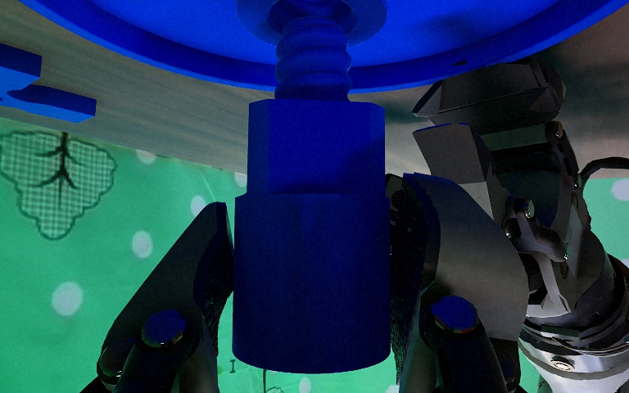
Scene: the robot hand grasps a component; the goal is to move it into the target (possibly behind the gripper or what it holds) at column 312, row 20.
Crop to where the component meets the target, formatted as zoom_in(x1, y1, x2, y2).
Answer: zoom_in(110, 0, 480, 370)
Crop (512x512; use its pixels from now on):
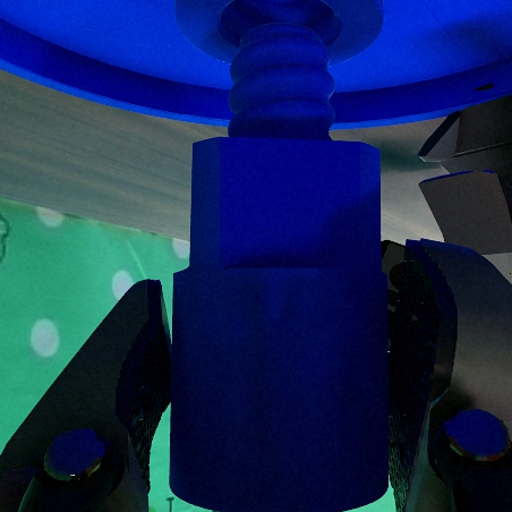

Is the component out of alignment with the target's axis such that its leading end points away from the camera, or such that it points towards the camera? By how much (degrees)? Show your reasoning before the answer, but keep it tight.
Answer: If it were straight, the component would be seen about 62° from end-on
It's seen about 65° from end-on
Its rear end leans 65 - 62 = 3° away from the camera, so its leading end points towards the camera
Answer: towards, 3 deg

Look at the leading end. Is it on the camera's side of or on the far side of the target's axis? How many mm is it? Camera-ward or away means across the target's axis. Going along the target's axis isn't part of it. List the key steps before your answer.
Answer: Leading end at (281, 40), target at (280, 27)
Gap along the axis ≈ 3.2 mm
Pushed straight in, it lands at (282, 26)
Its miss has a component of 1.3 px towards the camera
Scale that way ≈ 2.46 px/mm
Offset = 1.3 / 2.46 = 0.5 mm
Answer: camera's side, 0.5 mm

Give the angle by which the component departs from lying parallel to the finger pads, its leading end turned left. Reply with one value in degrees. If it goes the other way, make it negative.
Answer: -1

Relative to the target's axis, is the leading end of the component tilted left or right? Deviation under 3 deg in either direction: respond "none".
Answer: none
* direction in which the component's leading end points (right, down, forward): [0.01, -1.00, 0.07]
